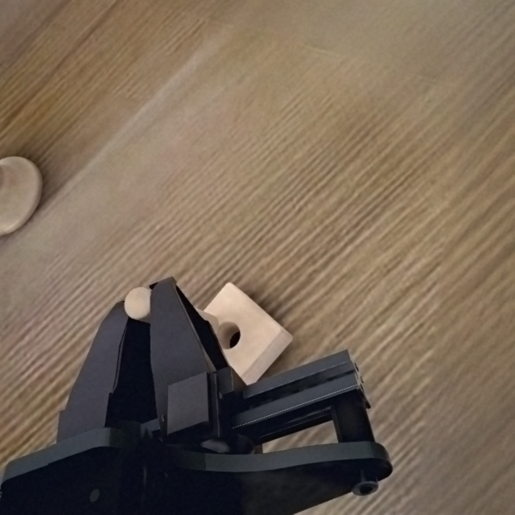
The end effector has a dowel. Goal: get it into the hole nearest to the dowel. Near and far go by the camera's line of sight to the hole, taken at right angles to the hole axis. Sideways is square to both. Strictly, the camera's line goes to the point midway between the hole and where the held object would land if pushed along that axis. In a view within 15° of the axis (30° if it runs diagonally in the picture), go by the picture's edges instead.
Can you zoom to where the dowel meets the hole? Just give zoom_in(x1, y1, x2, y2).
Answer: zoom_in(170, 280, 270, 380)
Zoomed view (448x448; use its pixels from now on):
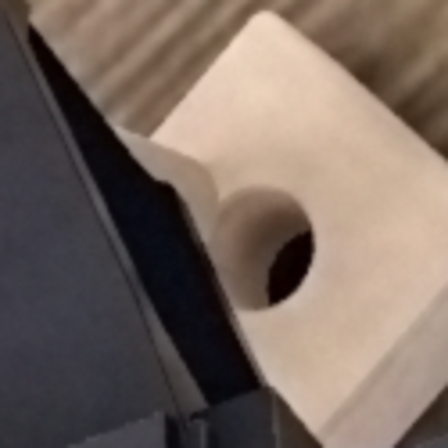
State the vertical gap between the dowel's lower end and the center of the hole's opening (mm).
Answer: 4.6 mm
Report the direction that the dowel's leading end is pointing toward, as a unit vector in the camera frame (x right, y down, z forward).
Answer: [0.31, 0.25, 0.92]
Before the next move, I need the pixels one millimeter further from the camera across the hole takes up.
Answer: 11.3
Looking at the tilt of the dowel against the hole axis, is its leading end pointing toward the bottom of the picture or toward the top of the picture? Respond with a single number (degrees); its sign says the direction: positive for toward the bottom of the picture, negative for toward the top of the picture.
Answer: -4
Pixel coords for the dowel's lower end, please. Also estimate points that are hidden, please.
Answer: (168, 208)
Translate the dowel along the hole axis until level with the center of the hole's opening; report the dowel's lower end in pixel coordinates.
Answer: (191, 221)
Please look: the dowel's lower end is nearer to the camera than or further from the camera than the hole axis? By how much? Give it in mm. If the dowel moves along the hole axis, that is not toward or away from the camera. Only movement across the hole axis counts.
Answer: Further, 6.1 mm
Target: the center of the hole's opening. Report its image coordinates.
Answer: (254, 247)
